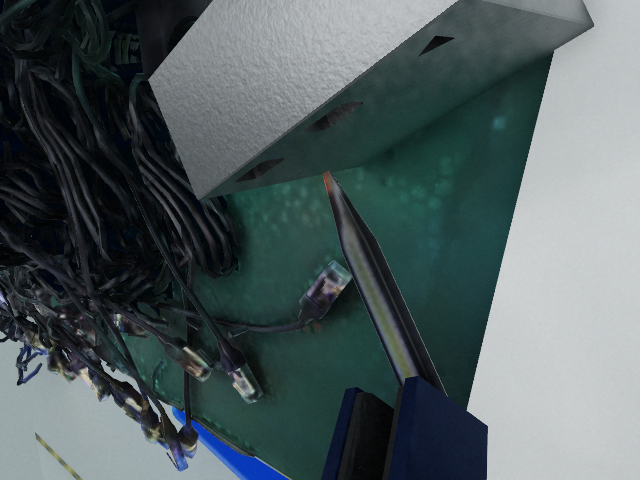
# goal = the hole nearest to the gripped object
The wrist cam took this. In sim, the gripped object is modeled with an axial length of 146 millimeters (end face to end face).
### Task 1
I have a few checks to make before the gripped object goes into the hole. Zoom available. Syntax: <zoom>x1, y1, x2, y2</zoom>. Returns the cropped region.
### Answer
<zoom>230, 30, 480, 280</zoom>
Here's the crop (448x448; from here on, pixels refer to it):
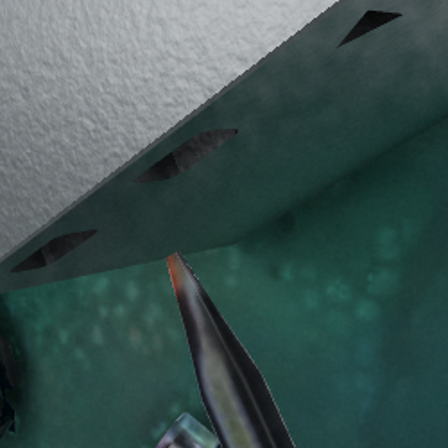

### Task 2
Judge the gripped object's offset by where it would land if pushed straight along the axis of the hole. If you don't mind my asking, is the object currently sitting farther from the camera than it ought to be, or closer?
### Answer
closer

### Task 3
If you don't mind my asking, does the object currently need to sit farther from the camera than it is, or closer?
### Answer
farther
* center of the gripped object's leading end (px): x=172, y=254
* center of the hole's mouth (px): x=185, y=156
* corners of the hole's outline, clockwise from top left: x=126, y=184, x=200, y=130, x=245, y=128, x=172, y=179
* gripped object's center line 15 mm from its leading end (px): x=215, y=351
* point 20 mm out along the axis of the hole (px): x=240, y=284
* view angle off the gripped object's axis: 81°
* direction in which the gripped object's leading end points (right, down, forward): [-0.40, -0.91, 0.04]
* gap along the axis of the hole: 13 mm
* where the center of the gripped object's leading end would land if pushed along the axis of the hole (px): x=137, y=173
